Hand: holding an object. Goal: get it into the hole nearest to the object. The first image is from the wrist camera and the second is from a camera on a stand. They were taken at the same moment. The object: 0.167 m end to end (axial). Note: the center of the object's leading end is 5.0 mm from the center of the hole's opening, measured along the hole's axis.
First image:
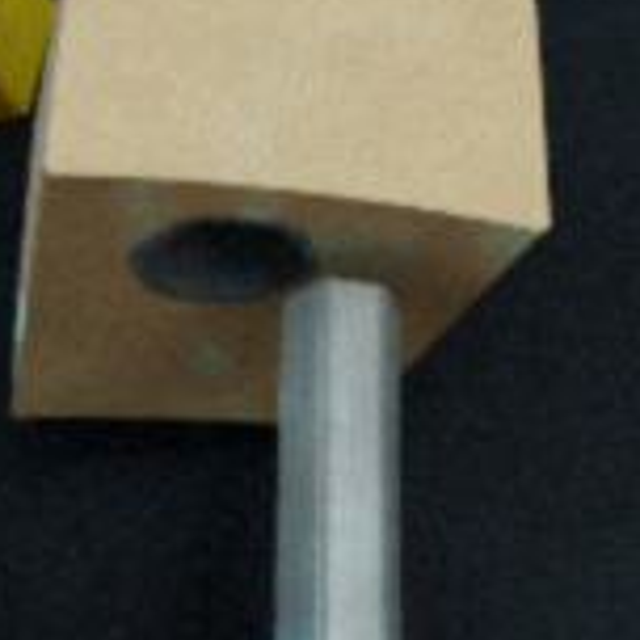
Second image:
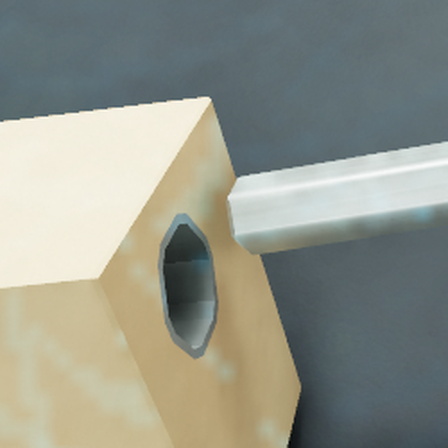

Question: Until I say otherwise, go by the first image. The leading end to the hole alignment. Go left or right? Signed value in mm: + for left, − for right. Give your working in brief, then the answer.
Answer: Leading end at (341, 301), hole at (224, 262)
Gap along the axis ≈ 5.0 mm
Pushed straight in, it lands at (341, 257)
Its miss has a component of 117.1 px right
Scale that way ≈ 10.83 px/mm
Offset = 117.1 / 10.83 = 10.8 mm
=> +10.8
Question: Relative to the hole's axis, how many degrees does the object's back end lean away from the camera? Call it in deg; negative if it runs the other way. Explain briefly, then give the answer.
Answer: Leading end at (341, 301)
20 mm back along its center line: (338, 488)
If it were straight, that would be at (342, 494)
The difference has a component of 6.0 px towards the camera
At about 3.44 px/mm, that's 6.0 / 3.44 = 1.7 mm
Its back end leans asin(1.7 / 20) = 5° that way, so its leading end points away from the camera
=> -5
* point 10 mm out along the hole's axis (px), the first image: (221, 352)
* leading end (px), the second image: (241, 217)
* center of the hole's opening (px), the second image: (190, 285)
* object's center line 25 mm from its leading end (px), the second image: (421, 188)
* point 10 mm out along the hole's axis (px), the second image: (267, 277)
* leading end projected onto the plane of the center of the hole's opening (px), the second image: (205, 221)
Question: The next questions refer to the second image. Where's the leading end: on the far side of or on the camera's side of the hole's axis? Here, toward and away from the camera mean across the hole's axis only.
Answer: far side
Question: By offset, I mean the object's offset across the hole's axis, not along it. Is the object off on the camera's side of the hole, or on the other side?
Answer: the other side
